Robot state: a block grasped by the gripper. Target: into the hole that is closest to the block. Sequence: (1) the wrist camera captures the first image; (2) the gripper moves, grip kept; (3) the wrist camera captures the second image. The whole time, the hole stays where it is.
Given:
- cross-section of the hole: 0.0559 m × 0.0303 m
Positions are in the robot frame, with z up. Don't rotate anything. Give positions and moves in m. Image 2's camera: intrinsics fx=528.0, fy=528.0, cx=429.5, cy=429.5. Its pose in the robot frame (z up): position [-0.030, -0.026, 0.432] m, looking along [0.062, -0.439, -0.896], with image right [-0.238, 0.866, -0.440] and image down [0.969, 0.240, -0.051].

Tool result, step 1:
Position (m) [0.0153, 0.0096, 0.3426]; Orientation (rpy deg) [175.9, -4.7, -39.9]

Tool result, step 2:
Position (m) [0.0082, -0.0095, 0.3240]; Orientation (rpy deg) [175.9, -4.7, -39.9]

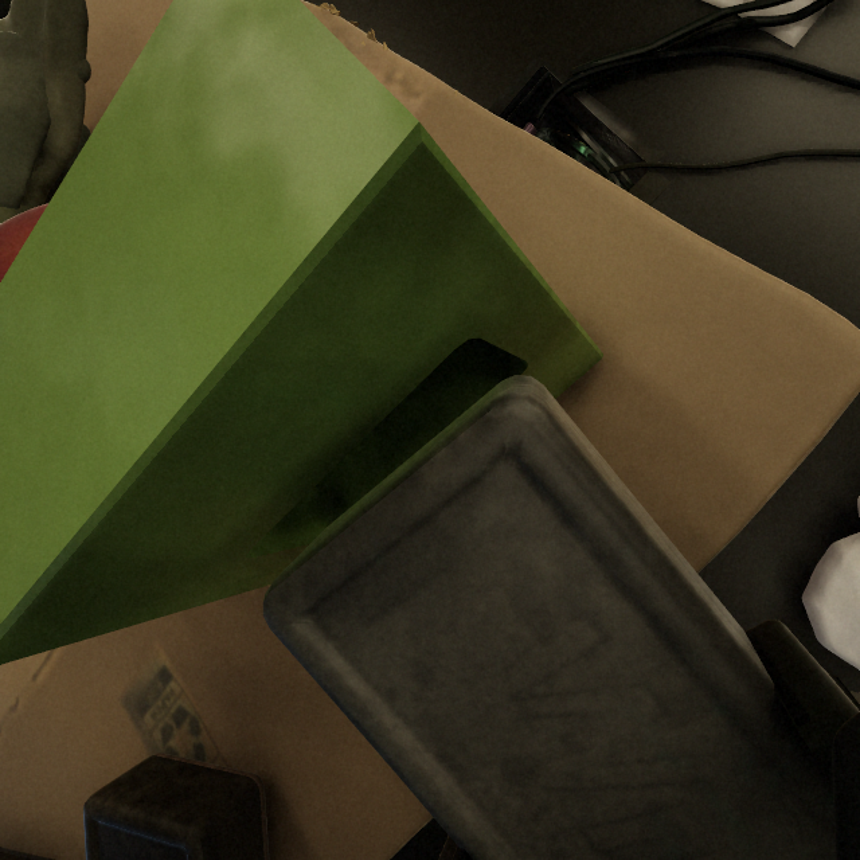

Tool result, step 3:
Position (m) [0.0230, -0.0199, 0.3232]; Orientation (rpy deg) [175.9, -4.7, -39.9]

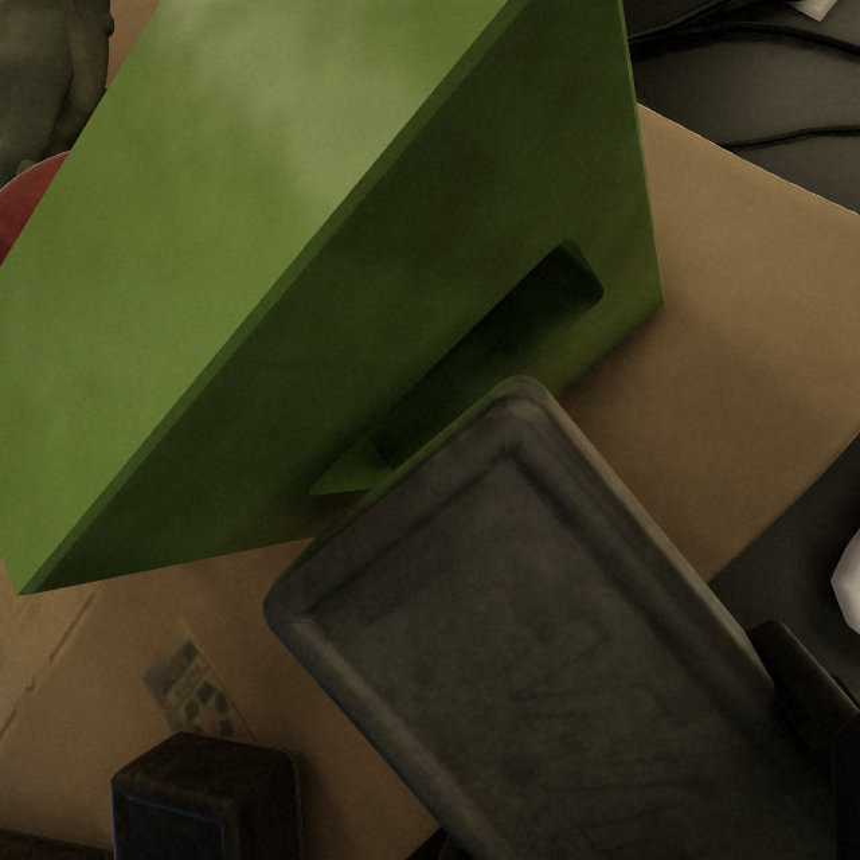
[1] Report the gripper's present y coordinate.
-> -0.0199
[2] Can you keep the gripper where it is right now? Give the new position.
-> [0.0230, -0.0199, 0.3232]
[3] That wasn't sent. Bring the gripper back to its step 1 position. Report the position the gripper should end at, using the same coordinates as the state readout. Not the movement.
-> [0.0153, 0.0096, 0.3426]
